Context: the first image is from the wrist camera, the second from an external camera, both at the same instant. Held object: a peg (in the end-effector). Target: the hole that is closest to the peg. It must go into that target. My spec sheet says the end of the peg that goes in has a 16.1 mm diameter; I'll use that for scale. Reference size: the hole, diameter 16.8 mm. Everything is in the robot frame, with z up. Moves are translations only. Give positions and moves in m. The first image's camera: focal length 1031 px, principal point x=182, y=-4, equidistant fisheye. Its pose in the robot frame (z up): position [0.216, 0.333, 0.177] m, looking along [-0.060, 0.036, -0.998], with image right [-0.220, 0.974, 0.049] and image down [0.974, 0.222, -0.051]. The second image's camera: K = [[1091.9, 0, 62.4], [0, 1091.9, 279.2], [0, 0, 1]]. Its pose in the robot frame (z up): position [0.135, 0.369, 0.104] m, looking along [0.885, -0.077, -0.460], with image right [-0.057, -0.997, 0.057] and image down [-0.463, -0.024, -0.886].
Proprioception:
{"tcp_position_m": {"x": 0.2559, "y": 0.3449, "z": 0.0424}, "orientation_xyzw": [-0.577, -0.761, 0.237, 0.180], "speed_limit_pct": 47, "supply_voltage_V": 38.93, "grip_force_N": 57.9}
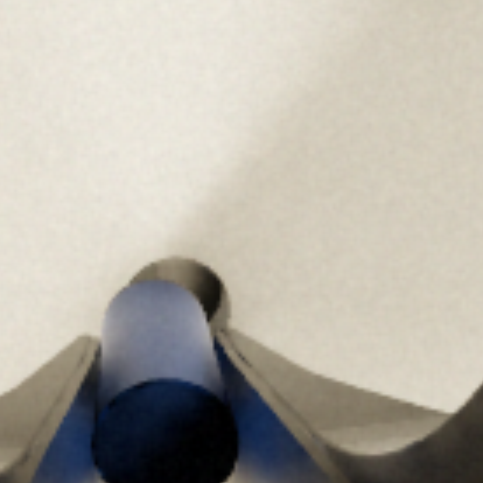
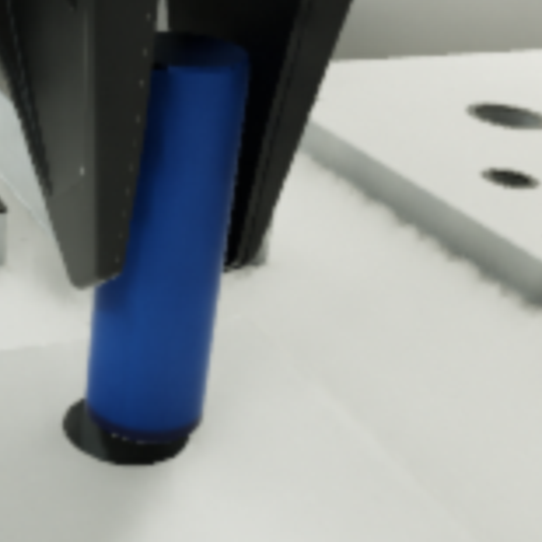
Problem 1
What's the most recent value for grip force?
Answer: 57.9 N

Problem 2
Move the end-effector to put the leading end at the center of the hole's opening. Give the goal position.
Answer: {"x": 0.2526, "y": 0.3476, "z": 0.0421}
